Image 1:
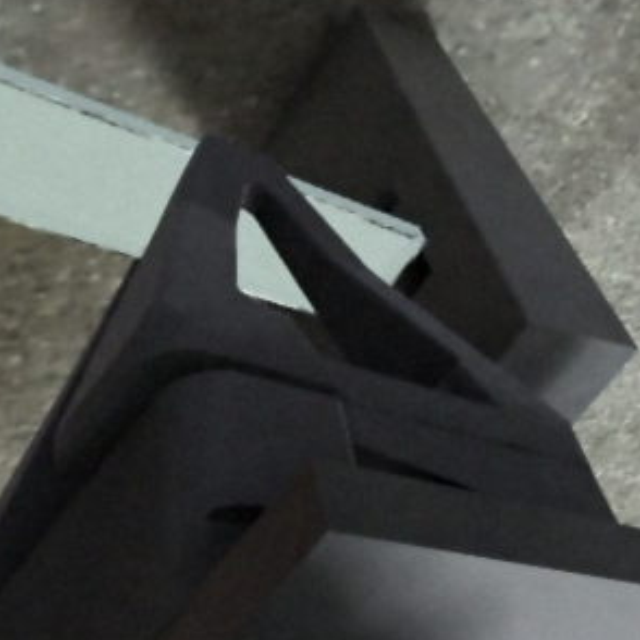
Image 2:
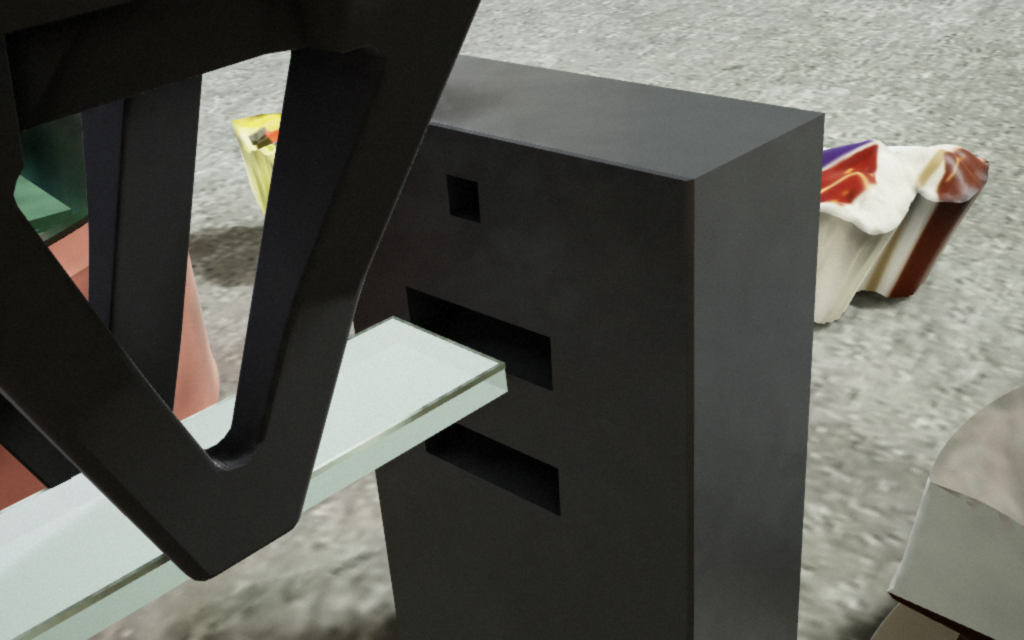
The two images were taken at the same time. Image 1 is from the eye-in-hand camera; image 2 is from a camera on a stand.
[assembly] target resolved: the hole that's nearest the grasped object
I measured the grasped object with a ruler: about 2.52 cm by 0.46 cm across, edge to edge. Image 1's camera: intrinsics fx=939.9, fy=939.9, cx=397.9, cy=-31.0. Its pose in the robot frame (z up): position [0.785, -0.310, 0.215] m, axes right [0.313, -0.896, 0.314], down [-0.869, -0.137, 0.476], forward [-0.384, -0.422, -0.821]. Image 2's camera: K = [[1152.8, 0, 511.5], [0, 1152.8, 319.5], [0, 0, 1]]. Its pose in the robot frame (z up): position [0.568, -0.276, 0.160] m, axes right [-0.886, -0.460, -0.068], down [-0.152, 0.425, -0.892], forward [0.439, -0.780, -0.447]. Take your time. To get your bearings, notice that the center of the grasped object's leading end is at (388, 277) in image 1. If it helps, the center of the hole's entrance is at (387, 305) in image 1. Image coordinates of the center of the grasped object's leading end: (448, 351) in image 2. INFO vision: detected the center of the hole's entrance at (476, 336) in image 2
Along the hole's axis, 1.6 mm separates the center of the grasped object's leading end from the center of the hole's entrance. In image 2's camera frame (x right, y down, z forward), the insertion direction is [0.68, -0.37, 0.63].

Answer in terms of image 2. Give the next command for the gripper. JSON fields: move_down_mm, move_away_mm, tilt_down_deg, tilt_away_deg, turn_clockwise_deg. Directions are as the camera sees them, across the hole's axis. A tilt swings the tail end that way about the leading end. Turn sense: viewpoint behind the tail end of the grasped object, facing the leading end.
{"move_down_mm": 0.0, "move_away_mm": -5.6, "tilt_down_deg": 0, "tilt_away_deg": -4, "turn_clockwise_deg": 1}
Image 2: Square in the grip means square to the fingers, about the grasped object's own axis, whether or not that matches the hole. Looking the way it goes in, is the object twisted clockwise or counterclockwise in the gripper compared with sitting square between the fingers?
It's twisted counterclockwise in the gripper.
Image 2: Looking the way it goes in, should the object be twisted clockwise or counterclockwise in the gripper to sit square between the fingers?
It should be twisted clockwise in the gripper.
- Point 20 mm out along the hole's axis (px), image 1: (309, 287)
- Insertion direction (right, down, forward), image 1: [0.78, 0.36, 0.51]
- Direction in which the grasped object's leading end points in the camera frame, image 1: [0.76, 0.43, 0.49]
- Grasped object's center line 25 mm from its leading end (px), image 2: (309, 426)
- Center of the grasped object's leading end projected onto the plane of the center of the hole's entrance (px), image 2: (456, 347)
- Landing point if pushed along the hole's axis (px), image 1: (394, 278)
